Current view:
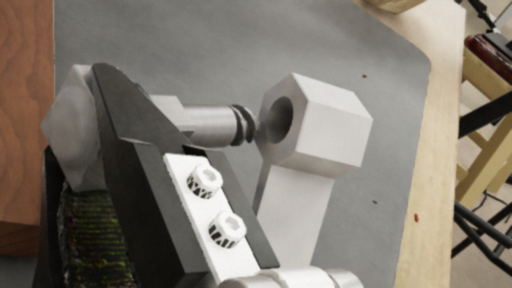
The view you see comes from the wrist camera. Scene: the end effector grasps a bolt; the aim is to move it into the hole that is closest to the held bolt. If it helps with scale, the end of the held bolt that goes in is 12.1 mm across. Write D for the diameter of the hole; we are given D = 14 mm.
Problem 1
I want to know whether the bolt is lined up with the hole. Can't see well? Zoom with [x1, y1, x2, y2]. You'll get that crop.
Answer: [150, 30, 340, 220]
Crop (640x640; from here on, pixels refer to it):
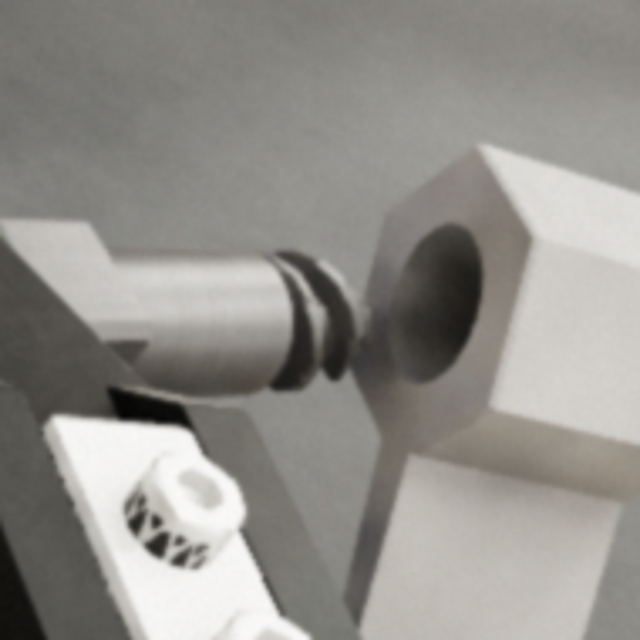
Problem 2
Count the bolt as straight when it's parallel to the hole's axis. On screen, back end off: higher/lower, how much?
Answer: Lower, 10°
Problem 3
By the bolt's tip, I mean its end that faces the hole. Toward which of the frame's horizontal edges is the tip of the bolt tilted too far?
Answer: Toward the top edge
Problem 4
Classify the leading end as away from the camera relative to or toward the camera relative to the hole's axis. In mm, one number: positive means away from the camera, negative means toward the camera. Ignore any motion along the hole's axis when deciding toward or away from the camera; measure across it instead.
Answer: 7.3
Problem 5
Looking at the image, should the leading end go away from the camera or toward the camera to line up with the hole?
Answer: Toward
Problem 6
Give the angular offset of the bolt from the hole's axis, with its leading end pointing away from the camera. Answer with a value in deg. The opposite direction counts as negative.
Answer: 21
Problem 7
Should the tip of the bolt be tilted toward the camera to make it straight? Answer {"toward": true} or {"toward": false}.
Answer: {"toward": true}
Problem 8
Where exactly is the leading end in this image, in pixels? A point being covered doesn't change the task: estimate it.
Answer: (362, 320)
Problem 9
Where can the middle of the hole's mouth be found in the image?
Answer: (434, 303)
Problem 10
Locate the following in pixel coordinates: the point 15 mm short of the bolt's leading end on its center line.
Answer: (242, 322)
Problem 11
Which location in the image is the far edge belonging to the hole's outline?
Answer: (393, 293)
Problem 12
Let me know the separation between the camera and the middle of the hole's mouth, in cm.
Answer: 17.3 cm
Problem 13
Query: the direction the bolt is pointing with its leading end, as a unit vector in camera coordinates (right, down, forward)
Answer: [0.65, -0.04, 0.76]
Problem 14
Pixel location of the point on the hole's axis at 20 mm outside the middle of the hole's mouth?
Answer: (228, 247)
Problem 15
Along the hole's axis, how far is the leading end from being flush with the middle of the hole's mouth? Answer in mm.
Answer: 2.2 mm
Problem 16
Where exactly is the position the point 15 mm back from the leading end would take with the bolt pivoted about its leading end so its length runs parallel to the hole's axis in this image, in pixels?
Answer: (211, 280)
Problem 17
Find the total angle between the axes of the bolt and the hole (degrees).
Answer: 23 degrees
